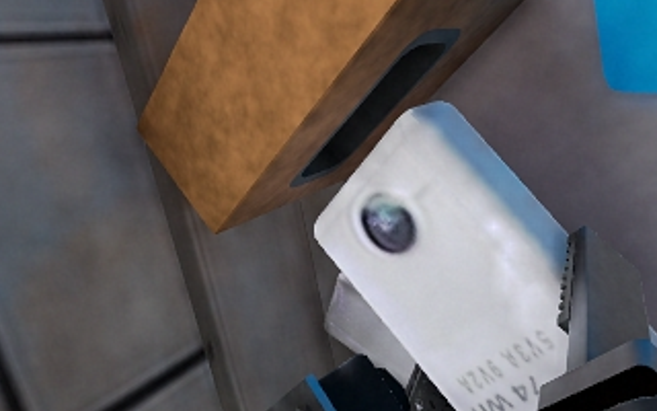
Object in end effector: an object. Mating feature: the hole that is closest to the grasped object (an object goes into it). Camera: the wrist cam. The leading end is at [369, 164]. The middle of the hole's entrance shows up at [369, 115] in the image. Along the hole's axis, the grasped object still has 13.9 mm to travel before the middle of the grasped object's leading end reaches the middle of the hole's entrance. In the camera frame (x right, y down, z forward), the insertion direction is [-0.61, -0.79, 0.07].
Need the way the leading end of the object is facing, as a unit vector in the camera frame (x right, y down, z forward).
[-0.65, -0.76, 0.11]

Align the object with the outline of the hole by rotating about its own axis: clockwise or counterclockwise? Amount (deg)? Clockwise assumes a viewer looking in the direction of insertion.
Clockwise, 1°

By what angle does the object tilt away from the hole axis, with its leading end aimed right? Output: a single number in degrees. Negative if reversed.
-3

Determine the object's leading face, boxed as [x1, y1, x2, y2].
[309, 96, 437, 224]

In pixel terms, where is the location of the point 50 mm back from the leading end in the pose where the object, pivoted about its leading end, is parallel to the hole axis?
[457, 277]

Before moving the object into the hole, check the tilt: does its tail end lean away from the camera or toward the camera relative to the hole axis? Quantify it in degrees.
Toward, 2°

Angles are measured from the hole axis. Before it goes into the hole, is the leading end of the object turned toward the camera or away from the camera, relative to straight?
away

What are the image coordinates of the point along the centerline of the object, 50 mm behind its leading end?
[462, 273]
